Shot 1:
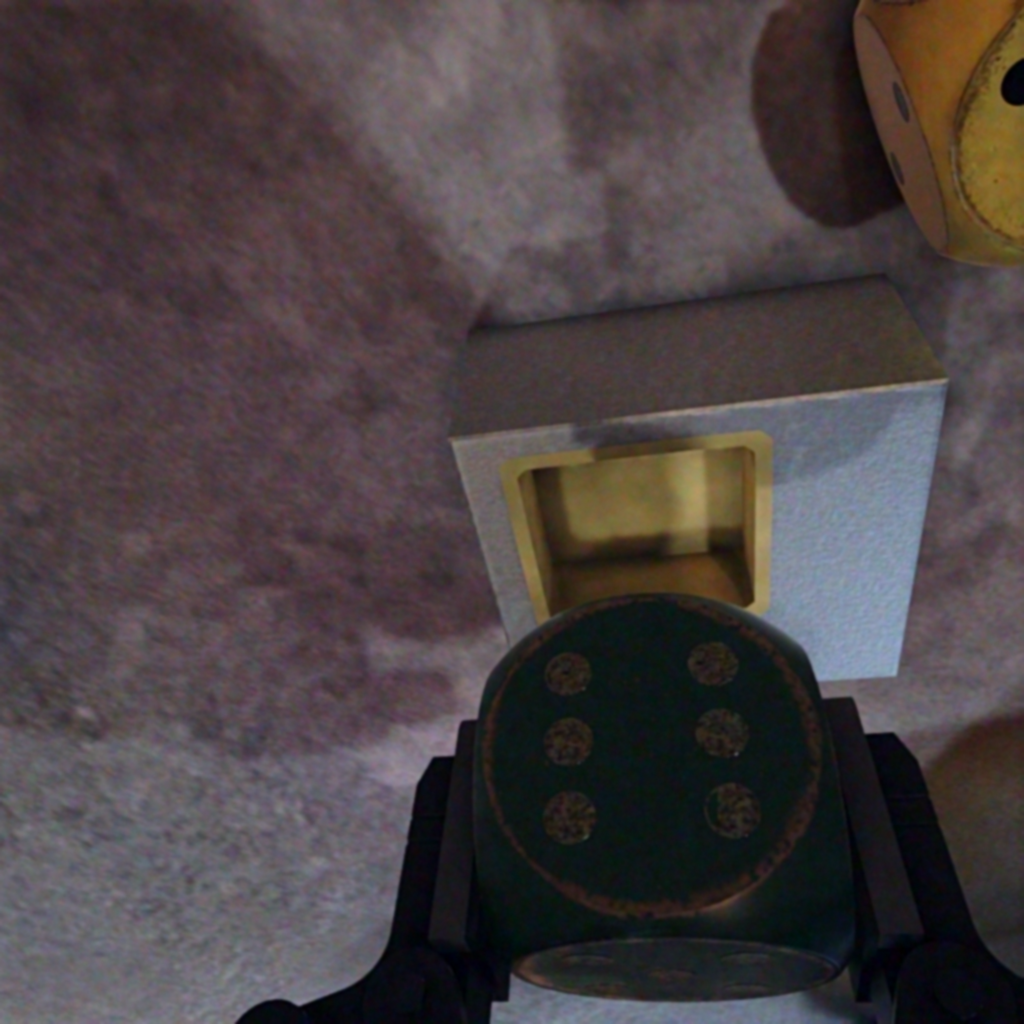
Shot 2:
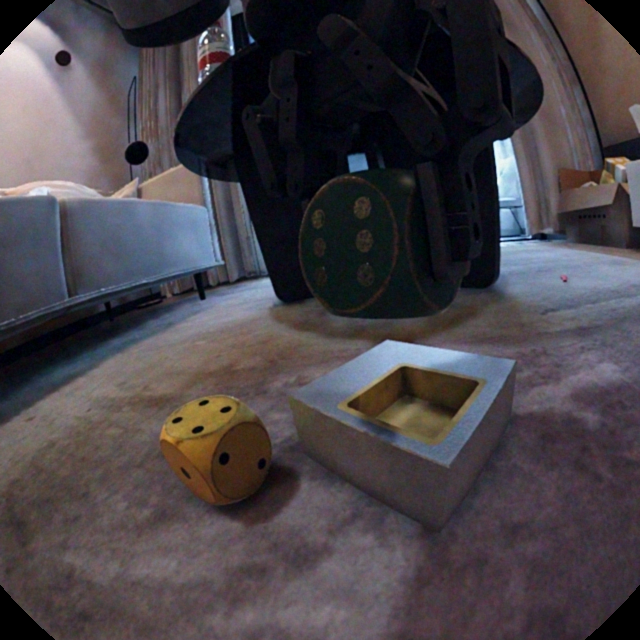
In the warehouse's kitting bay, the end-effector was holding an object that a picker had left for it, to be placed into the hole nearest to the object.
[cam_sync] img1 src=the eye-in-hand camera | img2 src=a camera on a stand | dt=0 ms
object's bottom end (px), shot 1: [647, 662]
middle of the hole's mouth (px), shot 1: [642, 543]
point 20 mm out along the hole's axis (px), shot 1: [647, 607]
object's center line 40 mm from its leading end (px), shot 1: [666, 903]
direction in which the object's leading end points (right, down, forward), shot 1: [0.03, -0.78, 0.62]
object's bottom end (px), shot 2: [386, 310]
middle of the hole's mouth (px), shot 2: [415, 394]
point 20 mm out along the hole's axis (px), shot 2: [413, 358]
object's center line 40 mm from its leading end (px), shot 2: [382, 210]
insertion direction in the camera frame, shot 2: [0.18, 0.95, 0.25]
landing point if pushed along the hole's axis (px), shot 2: [396, 412]
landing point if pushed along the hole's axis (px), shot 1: [633, 488]

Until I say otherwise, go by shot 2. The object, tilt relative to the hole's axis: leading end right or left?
left

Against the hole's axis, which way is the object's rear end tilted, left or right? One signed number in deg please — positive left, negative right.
-6

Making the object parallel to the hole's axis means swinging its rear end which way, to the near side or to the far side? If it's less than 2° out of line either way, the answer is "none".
near side

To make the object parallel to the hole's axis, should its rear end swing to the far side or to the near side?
near side

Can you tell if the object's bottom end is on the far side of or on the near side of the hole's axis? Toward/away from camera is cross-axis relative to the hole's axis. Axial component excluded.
near side

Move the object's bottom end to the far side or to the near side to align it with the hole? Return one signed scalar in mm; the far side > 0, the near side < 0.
14.0

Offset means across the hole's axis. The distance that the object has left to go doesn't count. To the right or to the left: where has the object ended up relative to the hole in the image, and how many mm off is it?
To the left, 9.6 mm

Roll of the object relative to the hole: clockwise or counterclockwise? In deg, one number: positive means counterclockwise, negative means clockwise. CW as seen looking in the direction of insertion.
1

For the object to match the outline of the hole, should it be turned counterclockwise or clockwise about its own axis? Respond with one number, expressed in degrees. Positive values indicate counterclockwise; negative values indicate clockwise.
-1
